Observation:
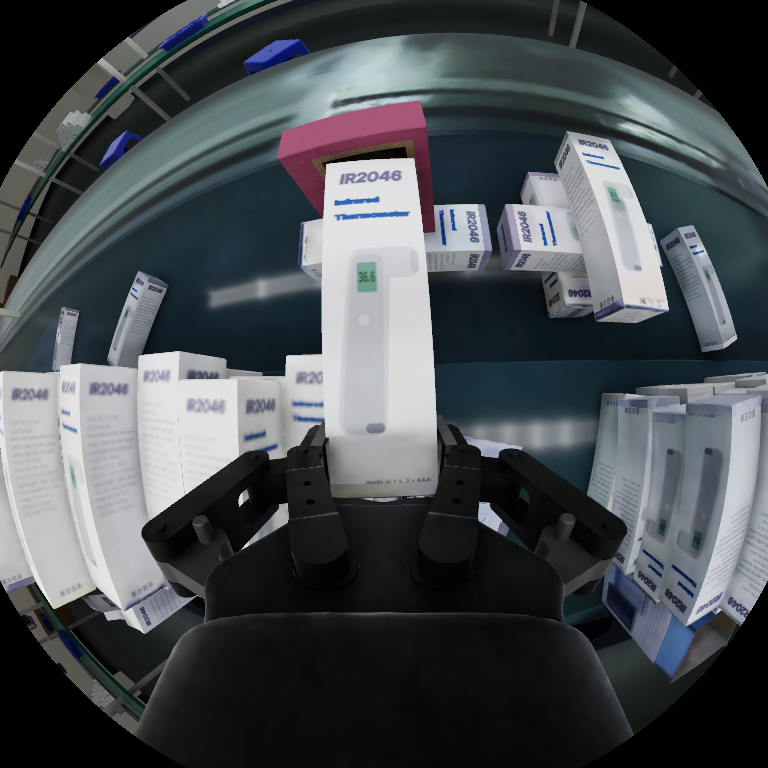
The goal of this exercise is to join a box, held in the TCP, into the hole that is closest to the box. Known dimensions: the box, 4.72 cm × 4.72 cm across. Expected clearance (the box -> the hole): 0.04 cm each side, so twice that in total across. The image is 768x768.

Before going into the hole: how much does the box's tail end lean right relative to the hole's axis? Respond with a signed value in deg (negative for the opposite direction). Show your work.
Leading end at (372, 184)
50 mm back along its center line: (375, 253)
If it were straight, that would be at (376, 253)
The difference has a component of 1.4 px left
At about 1.86 px/mm, that's 1.4 / 1.86 = 0.8 mm
Its tail end leans asin(0.8 / 50) = 1° that way, so its leading end points right
So: -1
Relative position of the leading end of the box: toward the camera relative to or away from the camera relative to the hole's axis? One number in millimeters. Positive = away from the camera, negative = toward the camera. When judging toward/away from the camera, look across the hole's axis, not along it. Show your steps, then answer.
Leading end at (372, 184), hole at (371, 178)
Gap along the axis ≈ 6.9 mm
Pushed straight in, it lands at (372, 176)
Its miss has a component of 1.9 px toward the camera
Scale that way ≈ 1.0 px/mm
Offset = 1.9 / 1.0 = 1.9 mm
So: -1.9
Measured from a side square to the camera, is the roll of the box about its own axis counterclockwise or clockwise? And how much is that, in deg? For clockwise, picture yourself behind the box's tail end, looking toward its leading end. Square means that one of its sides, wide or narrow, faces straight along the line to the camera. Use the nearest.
2° counterclockwise
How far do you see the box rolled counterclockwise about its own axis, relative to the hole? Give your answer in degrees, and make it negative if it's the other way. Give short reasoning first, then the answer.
Across its leading end, its midline runs from (333, 187) to (411, 183)
Matched to the hole, that would run from (335, 191) to (411, 179)
So it's rolled about 9° clockwise
So: -9
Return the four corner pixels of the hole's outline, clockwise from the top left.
(321, 162), (405, 146), (414, 195), (345, 205)
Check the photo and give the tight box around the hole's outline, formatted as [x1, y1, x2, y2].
[321, 146, 414, 205]
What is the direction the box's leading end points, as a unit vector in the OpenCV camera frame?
[-0.04, -1.00, 0.03]
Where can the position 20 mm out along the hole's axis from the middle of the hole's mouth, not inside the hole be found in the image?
(373, 202)
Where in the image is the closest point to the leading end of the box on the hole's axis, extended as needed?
(372, 186)
